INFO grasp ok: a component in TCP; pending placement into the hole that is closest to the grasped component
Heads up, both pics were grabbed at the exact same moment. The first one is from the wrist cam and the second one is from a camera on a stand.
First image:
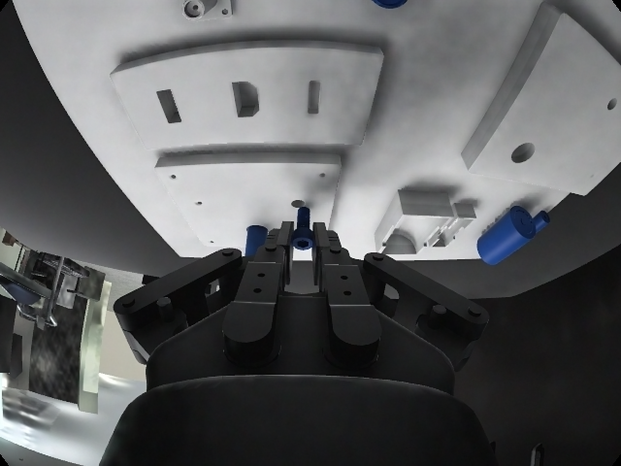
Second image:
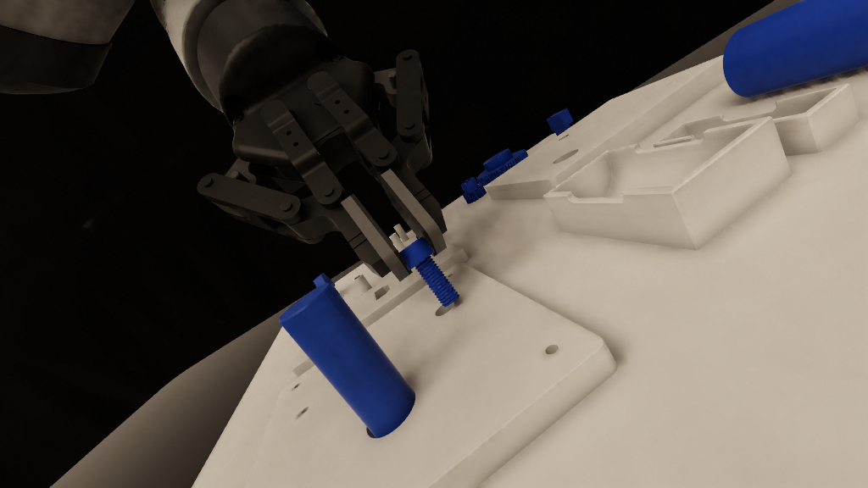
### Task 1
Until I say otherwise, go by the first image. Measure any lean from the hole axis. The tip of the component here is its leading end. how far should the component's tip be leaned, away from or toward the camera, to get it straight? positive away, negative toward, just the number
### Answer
-13°
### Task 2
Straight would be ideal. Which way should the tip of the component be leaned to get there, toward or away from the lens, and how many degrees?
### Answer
Toward the lens, 13°
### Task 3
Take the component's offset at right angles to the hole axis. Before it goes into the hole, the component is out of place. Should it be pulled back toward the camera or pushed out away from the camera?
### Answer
Pulled back
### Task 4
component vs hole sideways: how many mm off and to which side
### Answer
3.8 mm, right
